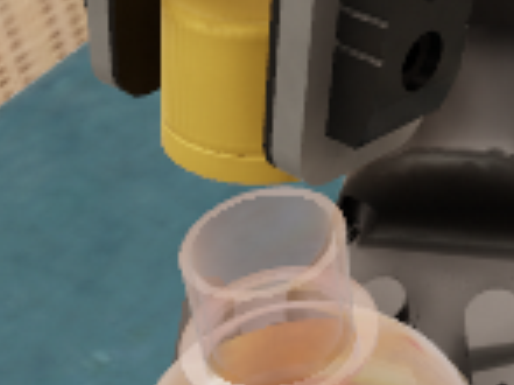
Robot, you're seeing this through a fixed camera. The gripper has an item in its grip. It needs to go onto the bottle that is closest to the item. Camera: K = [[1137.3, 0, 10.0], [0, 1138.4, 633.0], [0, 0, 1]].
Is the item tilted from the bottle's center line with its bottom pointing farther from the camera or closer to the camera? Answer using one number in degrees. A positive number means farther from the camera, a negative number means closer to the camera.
-6
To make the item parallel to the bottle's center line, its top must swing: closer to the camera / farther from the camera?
closer
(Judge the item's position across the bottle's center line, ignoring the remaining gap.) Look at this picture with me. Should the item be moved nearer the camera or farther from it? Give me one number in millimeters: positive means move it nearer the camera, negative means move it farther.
+2.3 mm
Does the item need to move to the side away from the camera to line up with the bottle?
No
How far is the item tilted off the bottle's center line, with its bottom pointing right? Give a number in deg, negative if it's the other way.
-11
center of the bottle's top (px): (260, 240)
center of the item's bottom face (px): (269, 129)
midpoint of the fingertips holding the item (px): (249, 60)
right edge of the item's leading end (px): (379, 118)
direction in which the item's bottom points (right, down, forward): [0.12, 0.64, 0.76]
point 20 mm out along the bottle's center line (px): (239, 125)
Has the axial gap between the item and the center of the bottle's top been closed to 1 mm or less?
no
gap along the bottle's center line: 16.7 mm
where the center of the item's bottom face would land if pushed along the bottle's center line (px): (284, 225)
